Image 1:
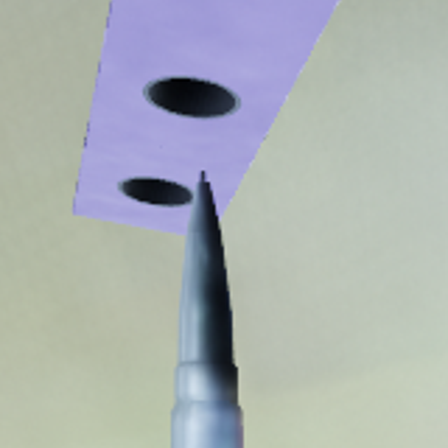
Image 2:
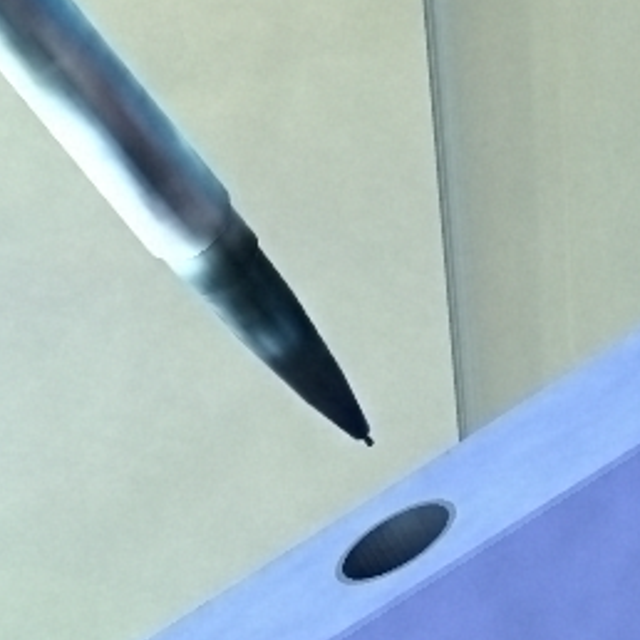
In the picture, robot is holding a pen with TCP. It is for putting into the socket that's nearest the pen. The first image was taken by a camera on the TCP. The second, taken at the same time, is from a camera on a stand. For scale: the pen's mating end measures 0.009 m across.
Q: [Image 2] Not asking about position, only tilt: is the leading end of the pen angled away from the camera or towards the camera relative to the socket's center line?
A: away
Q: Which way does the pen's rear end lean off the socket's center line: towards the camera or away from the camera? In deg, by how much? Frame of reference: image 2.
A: towards, 13 degrees
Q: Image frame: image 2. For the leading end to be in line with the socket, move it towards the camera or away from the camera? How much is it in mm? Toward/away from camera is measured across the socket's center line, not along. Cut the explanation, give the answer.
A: away, 3 mm
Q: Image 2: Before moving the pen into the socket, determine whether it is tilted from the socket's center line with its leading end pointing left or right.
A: right
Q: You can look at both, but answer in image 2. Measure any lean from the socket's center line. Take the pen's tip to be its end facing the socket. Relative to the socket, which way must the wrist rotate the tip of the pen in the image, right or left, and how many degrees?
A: Left, 6 degrees
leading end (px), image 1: (202, 171)
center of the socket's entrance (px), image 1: (191, 98)
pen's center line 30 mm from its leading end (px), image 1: (205, 407)
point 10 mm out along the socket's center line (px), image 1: (176, 171)
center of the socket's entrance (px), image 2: (395, 541)
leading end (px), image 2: (370, 443)
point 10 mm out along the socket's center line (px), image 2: (341, 454)
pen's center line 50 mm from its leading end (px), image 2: (68, 72)
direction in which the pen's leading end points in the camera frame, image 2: [0.54, 0.65, 0.54]
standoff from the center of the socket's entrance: 11 mm
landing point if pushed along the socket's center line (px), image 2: (428, 536)
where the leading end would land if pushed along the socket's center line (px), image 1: (218, 93)
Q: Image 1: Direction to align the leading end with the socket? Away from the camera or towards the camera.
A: away
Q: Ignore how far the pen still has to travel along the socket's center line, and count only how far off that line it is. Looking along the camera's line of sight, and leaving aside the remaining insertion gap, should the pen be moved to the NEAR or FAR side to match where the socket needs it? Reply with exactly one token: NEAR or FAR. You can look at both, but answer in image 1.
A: FAR
